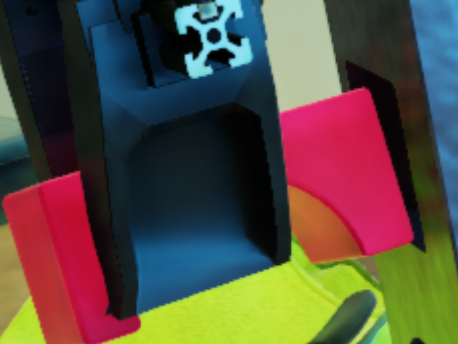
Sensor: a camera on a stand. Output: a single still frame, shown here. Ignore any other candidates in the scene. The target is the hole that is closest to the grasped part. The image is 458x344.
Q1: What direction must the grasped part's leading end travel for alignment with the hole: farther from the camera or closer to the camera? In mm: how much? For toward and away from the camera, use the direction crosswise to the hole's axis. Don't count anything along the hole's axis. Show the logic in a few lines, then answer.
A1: Leading end at [364, 170], hole at [384, 154]
Gap along the axis ≈ 3.4 mm
Pushed straight in, it lands at [382, 165]
Its miss has a component of 4.5 px farther from the camera
Scale that way ≈ 1.32 px/mm
Offset = 4.5 / 1.32 = 3.4 mm
So: 3.4 mm closer

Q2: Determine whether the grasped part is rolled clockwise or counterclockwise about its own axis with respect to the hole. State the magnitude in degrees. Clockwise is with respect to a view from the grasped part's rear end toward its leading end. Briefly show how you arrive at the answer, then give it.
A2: Across its leading end, its midline runs from [341, 95] to [386, 246]
Matched to the hole, that would run from [347, 95] to [380, 245]
So it's rolled about 13° counterclockwise
So: 13° counterclockwise

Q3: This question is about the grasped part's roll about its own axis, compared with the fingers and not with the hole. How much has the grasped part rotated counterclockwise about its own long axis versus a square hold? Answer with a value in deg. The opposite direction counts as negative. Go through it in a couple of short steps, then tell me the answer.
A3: Across its leading end, its midline runs from [341, 95] to [386, 246]
Square in the fingers, that would run from [347, 95] to [380, 245]
So it's rolled about 13° counterclockwise
So: 13

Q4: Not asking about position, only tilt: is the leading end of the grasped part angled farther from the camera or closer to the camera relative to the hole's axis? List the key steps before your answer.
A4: If it were straight, the grasped part would be seen about 77° from end-on
It's seen about 70° from end-on
Its rear end leans 77 - 70 = 7° closer to the camera, so its leading end points farther from the camera
So: Farther

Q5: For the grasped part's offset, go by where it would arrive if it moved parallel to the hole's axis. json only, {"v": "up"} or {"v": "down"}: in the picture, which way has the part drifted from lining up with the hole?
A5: {"v": "down"}

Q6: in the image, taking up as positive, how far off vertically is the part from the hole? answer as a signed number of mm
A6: -1.8 mm

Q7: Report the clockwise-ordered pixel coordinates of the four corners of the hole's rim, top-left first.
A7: [344, 59], [394, 84], [427, 255], [376, 219]

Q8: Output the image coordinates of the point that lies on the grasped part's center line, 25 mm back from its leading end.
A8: [231, 211]

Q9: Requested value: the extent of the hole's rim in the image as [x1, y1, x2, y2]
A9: [344, 59, 427, 255]

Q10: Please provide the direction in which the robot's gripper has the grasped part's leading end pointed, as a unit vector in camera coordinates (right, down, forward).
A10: [0.88, -0.27, 0.39]
